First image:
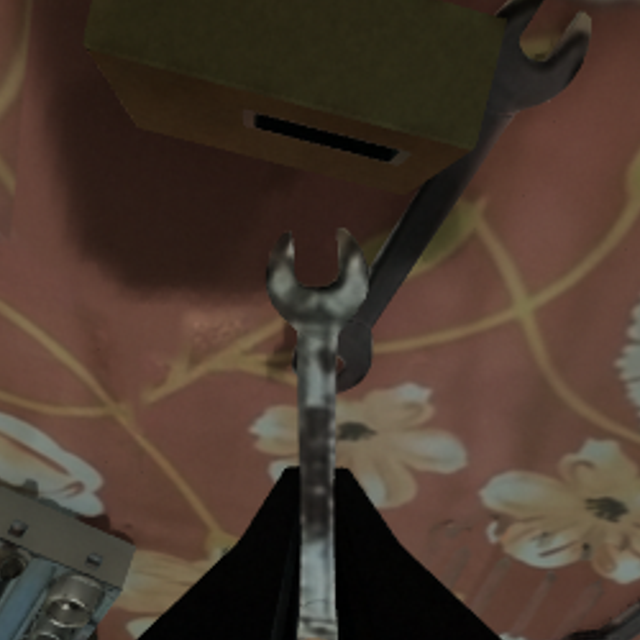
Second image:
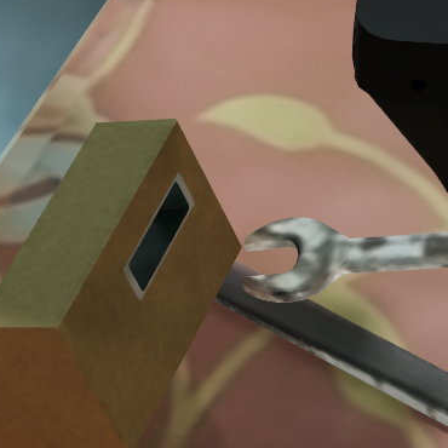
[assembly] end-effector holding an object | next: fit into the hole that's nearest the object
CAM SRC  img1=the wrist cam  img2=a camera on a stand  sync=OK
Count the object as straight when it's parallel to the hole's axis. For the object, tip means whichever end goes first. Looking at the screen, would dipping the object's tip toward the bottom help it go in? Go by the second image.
No

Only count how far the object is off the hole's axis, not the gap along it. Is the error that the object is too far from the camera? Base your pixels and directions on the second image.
Yes

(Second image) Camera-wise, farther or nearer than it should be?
Farther

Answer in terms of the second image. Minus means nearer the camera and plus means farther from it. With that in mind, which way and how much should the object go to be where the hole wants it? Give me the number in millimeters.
-9 mm

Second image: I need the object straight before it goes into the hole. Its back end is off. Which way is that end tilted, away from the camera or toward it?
Away from the camera.

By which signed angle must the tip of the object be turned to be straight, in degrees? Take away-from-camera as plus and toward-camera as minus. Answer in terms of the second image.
+17°

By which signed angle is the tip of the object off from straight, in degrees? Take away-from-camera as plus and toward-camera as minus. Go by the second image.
-17°

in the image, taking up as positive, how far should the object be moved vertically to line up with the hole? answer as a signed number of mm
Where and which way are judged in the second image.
+6 mm
